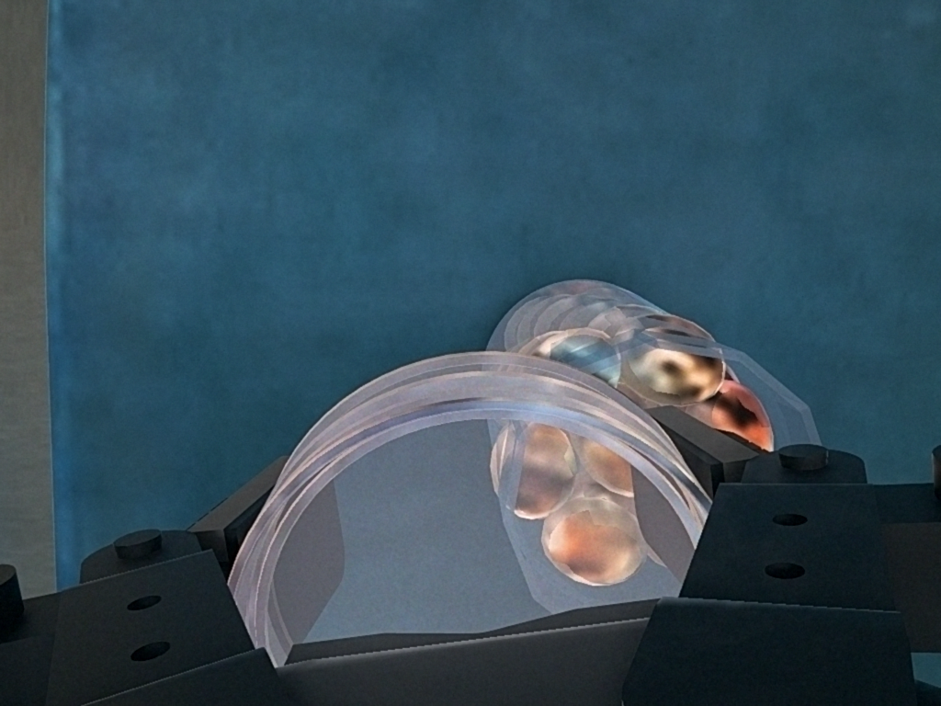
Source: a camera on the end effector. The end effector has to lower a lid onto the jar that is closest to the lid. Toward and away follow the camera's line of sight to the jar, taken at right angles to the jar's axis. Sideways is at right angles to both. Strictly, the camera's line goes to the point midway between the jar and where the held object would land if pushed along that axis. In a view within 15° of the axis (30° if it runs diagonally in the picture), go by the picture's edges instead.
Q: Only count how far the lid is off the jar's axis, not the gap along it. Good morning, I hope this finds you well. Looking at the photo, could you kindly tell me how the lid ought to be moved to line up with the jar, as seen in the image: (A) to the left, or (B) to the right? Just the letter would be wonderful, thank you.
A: B
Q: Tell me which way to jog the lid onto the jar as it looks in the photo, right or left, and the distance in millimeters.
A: Right, 26 millimeters
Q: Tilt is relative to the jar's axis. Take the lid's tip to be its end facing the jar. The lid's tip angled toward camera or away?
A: toward
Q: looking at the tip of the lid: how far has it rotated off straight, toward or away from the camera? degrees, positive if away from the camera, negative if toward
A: -6°
